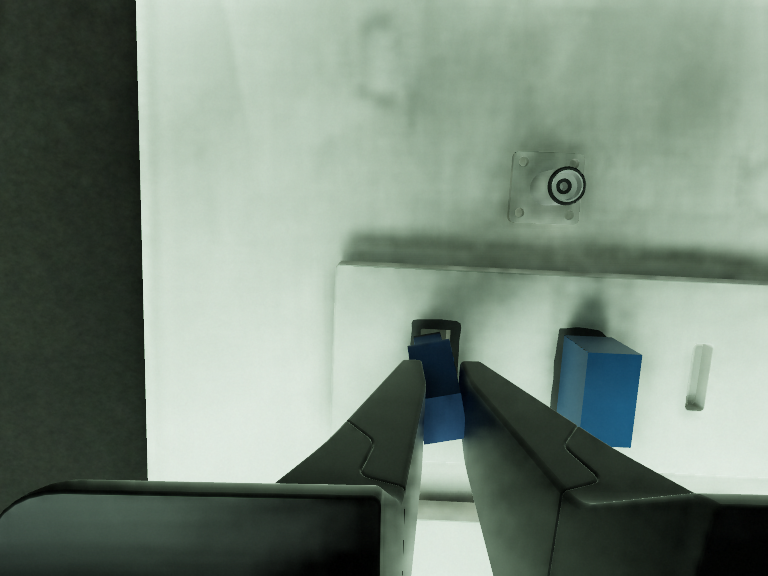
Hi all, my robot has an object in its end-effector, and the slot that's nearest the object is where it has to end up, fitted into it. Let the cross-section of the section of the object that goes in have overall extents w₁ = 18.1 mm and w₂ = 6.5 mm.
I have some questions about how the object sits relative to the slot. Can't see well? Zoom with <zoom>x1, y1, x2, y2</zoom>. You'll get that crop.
<zoom>340, 290, 490, 440</zoom>
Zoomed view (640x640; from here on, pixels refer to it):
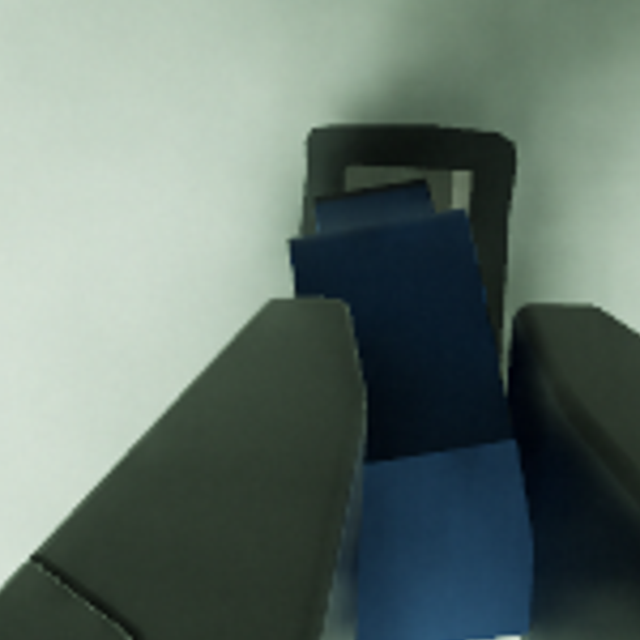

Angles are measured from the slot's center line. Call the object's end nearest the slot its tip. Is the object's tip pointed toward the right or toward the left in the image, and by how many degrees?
Toward the right, 2.0°
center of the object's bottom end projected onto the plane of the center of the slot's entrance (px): (393, 329)
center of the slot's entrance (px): (398, 328)
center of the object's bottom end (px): (395, 335)
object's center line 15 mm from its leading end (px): (417, 449)

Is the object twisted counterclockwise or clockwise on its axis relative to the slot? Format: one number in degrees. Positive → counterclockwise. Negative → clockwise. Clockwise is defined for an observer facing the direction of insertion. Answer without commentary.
13.5

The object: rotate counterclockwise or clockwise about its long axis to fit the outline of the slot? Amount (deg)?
13.5° clockwise
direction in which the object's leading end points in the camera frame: [0.02, -0.23, 0.97]
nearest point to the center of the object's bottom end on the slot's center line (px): (400, 335)

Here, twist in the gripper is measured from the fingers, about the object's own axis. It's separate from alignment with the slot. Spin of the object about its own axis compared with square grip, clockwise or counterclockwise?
counterclockwise

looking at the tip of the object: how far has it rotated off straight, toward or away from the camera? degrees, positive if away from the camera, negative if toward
-4.1°

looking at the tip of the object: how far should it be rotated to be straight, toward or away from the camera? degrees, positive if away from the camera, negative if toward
+4.1°
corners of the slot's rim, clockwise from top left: (344, 163), (474, 169), (451, 490), (323, 484)
